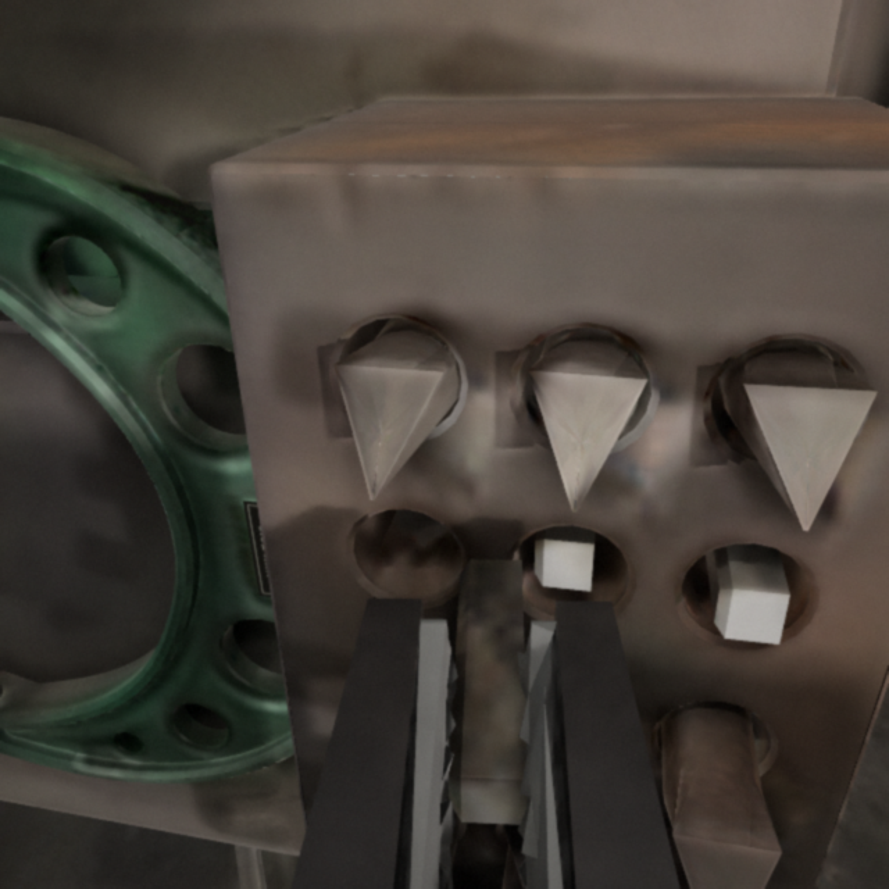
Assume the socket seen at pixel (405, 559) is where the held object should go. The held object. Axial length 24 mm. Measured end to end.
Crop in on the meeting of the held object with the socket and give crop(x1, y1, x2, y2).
crop(240, 400, 710, 870)
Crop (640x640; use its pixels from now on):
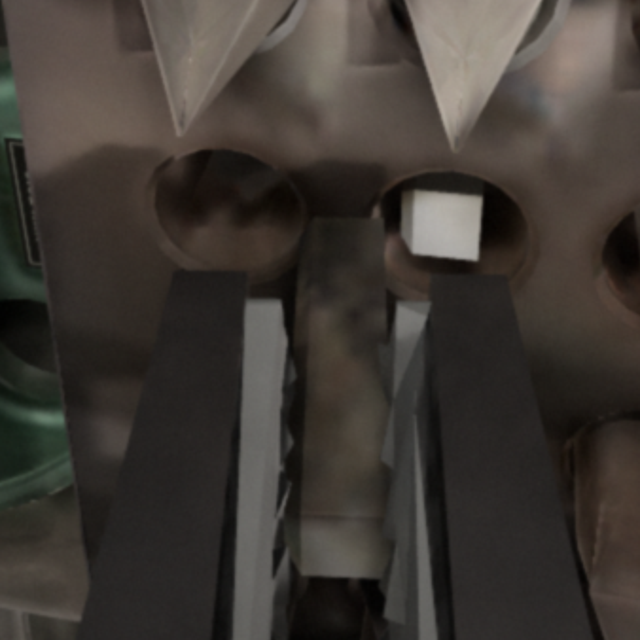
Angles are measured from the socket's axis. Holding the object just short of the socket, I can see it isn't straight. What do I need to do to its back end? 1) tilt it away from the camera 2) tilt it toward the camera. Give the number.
2
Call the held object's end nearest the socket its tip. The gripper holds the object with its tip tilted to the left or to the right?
The tip is tilted to the left.
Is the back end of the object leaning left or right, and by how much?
Right, 10°
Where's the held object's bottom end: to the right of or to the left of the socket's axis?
Right
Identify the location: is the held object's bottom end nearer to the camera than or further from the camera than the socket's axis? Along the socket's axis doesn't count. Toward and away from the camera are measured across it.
Nearer
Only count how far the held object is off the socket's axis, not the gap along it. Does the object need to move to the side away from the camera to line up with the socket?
Yes
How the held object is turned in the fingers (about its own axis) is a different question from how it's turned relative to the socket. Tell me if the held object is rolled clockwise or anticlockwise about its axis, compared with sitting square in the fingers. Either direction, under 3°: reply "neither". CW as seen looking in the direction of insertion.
neither
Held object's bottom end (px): x=341, y=247
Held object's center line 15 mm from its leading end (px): x=339, y=418
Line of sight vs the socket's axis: 40°
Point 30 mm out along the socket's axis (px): x=86, y=553
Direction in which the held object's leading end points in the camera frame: [0.06, -0.57, 0.82]
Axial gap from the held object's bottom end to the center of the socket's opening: 0.0021 m
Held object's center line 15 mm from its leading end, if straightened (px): x=303, y=398
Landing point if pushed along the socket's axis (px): x=346, y=230
